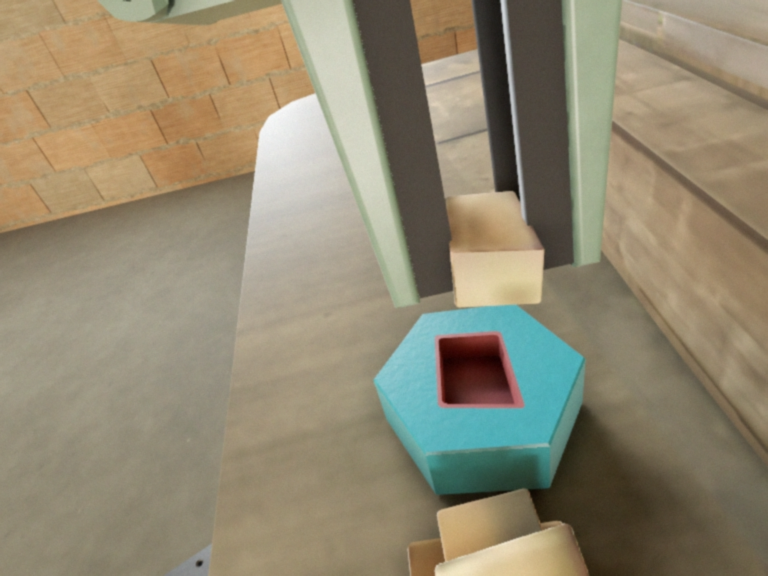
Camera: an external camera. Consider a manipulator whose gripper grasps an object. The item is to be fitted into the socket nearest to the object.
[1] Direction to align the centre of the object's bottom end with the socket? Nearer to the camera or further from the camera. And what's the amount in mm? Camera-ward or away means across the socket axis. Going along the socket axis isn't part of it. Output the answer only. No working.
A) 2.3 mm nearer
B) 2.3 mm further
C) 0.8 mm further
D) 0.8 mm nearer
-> B
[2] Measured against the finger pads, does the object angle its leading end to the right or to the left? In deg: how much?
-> 0°
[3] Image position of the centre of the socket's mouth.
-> (475, 368)
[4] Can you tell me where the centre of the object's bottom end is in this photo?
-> (491, 274)
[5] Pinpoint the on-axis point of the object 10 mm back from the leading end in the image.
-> (487, 230)
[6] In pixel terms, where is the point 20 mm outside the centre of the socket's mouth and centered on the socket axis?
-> (467, 305)
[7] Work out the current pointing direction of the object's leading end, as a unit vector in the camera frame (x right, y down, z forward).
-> [0.21, 0.77, 0.61]
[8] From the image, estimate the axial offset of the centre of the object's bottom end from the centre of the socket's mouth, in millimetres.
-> 29.3 mm
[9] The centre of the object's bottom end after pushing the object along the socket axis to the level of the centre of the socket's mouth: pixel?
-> (500, 374)
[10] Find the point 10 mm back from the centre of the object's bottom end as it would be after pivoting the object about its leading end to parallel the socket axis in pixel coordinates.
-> (487, 230)
